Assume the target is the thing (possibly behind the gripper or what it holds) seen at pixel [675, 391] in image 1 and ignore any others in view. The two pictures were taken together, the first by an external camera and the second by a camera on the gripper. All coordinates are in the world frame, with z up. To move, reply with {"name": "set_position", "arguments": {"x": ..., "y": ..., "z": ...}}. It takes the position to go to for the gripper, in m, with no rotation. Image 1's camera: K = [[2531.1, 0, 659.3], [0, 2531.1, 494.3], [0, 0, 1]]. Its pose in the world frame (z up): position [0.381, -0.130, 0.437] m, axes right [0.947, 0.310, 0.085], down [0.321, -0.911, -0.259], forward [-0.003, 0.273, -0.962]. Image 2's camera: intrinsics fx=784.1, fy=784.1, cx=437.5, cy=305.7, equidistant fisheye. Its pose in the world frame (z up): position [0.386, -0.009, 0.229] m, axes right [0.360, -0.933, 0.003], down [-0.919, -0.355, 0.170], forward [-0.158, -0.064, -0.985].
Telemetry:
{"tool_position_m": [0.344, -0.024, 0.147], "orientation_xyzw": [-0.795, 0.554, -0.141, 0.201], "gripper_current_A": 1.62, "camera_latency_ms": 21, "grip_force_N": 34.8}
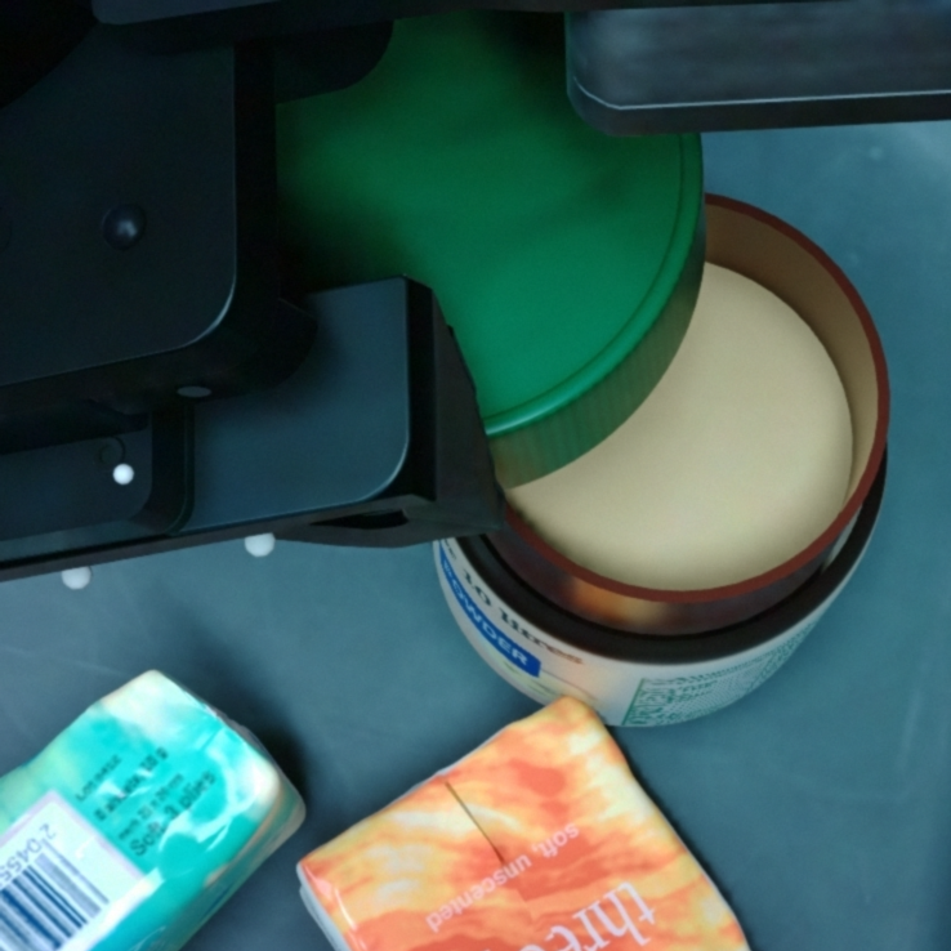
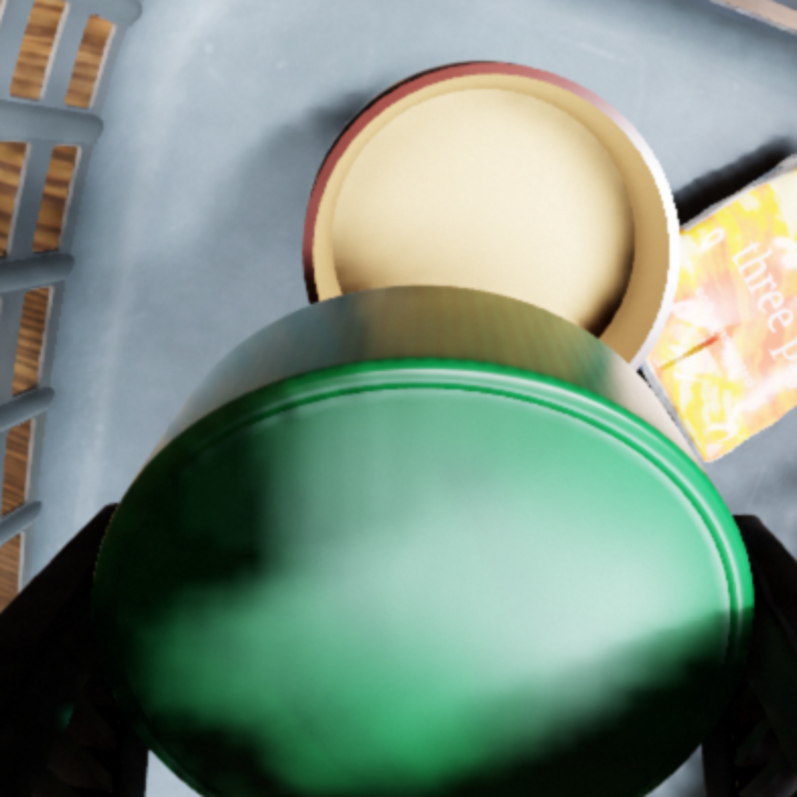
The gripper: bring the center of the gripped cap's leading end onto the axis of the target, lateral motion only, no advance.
{"name": "set_position", "arguments": {"x": 0.378, "y": -0.022, "z": 0.147}}

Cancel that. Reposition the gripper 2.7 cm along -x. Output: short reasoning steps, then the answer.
Now at [0.344, -0.024, 0.147]
Move by [-0.027, 0.000, 0.000]
x: 0.344 - 0.027 = 0.317
y: -0.024 + 0.000 = -0.024
z: 0.147 + 0.000 = 0.147
=> {"name": "set_position", "arguments": {"x": 0.317, "y": -0.024, "z": 0.147}}
